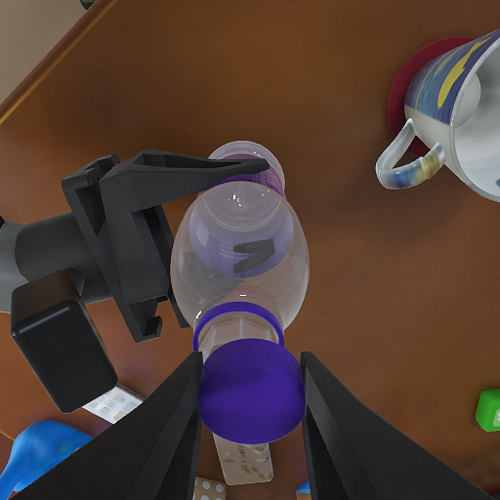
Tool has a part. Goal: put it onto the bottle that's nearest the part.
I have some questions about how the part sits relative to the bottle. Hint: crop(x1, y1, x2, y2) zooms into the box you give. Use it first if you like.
crop(180, 260, 380, 460)
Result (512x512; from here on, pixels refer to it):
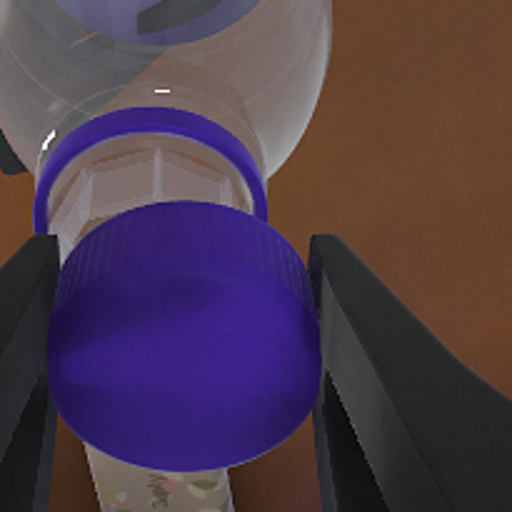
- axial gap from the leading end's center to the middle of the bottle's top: 0.0009 m
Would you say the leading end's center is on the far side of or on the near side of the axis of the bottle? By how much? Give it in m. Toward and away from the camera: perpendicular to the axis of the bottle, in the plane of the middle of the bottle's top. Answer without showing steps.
far side, 0.0028 m
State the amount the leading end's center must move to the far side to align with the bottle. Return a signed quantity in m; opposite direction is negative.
-0.0028
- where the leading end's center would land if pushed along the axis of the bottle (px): (183, 297)
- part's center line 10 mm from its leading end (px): (184, 371)
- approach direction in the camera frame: [-0.01, -0.44, 0.90]
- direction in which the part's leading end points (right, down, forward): [0.00, -0.42, 0.91]
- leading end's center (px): (183, 302)
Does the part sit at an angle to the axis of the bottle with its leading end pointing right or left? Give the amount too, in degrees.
right, 1 degree
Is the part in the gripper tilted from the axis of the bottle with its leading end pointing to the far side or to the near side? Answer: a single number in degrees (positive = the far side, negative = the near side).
1
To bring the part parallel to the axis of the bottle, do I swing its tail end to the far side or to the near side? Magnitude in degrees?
far side, 1 degree
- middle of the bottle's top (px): (149, 278)
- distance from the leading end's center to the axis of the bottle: 0.0048 m
